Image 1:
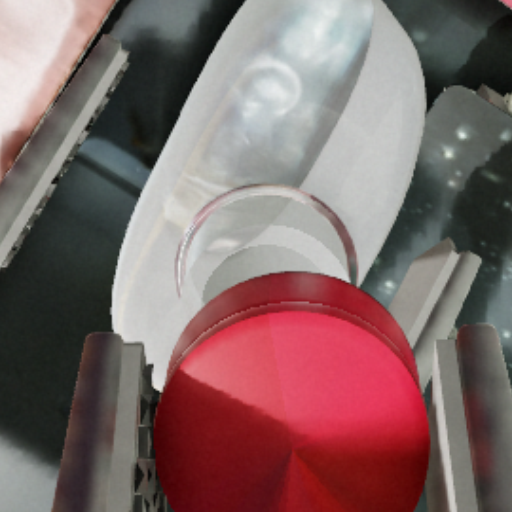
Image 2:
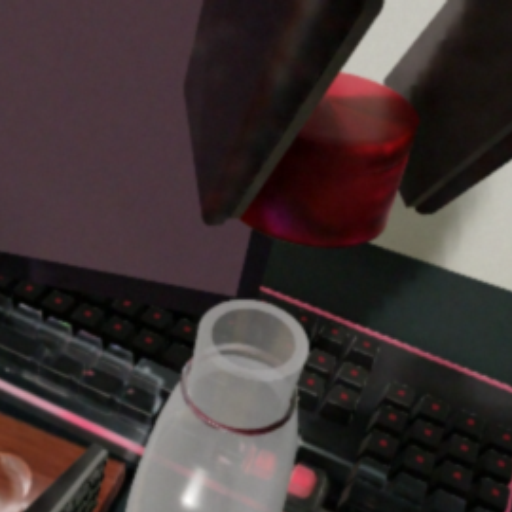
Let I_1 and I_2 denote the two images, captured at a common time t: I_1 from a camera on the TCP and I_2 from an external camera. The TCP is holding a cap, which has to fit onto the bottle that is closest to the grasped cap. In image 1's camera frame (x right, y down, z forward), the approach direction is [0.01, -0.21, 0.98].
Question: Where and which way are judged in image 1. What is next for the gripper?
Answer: Tilt the cap's rear end 5° away from the camera, pivoting on its leading end. Move the cap 3.1 mm left. Then guide it straight on.
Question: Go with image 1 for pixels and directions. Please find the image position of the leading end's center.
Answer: (293, 397)
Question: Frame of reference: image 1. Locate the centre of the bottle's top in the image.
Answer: (267, 308)
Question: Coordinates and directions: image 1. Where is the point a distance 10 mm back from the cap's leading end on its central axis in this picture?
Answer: (293, 424)
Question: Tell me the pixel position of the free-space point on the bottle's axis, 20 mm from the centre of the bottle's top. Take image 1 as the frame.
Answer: (267, 358)
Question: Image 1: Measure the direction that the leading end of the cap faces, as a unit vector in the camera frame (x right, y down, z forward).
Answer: [0.04, -0.13, 0.99]
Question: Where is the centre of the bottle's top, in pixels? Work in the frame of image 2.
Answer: (253, 338)
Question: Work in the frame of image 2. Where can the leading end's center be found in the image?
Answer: (306, 201)
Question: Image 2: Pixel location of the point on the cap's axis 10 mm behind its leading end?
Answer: (319, 148)
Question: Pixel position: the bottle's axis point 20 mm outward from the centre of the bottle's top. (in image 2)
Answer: (273, 267)
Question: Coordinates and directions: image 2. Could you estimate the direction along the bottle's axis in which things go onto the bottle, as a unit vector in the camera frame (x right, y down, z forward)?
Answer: [-0.11, 0.61, 0.78]
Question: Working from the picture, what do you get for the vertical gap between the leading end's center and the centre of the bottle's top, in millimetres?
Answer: 34.8
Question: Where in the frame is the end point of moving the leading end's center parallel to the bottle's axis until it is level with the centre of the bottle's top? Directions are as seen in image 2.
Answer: (265, 334)
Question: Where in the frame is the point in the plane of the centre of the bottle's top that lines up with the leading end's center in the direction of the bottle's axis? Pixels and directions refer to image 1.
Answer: (288, 303)
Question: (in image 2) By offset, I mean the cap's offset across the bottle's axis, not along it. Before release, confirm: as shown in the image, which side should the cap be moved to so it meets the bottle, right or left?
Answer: Left
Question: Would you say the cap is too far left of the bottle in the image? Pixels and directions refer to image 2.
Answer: No
